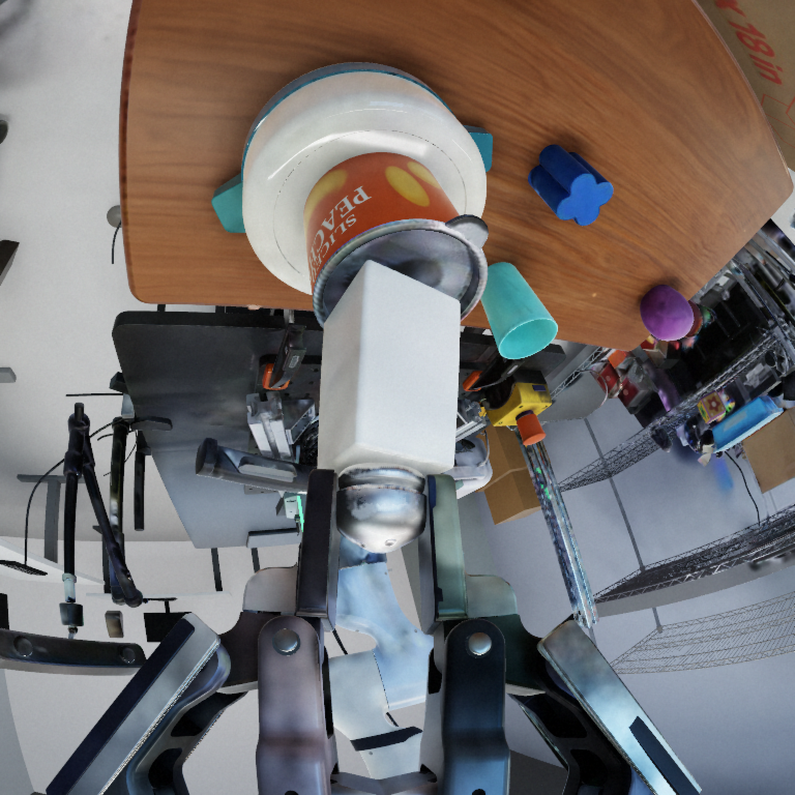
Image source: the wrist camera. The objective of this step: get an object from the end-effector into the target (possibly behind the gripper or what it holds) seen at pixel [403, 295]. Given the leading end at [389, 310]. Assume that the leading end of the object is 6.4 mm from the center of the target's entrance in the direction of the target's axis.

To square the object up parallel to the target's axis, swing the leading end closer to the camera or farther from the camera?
closer

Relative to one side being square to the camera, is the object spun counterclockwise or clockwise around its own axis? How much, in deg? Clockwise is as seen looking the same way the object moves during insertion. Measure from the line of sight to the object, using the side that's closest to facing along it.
clockwise, 28°

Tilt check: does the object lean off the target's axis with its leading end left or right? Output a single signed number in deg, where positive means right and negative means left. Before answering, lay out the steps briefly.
Leading end at [389, 310]
50 mm back along its center line: [383, 445]
If it were straight, that would be at [429, 443]
The difference has a component of 43.1 px left
At about 3.61 px/mm, that's 43.1 / 3.61 = 11.9 mm
Its rear end leans asin(11.9 / 50) = 14° that way, so its leading end points right
So: +14

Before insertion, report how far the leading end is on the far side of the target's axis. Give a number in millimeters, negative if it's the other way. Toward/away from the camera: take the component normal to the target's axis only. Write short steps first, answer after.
Leading end at [389, 310], target at [403, 295]
Gap along the axis ≈ 6.4 mm
Pushed straight in, it lands at [385, 297]
Its miss has a component of 3.7 px closer to the camera
Scale that way ≈ 1.88 px/mm
Offset = 3.7 / 1.88 = 2.0 mm
So: -2.0

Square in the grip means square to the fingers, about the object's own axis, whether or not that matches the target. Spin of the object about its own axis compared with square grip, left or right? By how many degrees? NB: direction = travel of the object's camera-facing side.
right, 25°

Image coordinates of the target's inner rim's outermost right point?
[479, 273]

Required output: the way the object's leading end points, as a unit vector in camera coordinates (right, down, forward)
[0.02, -0.86, 0.51]
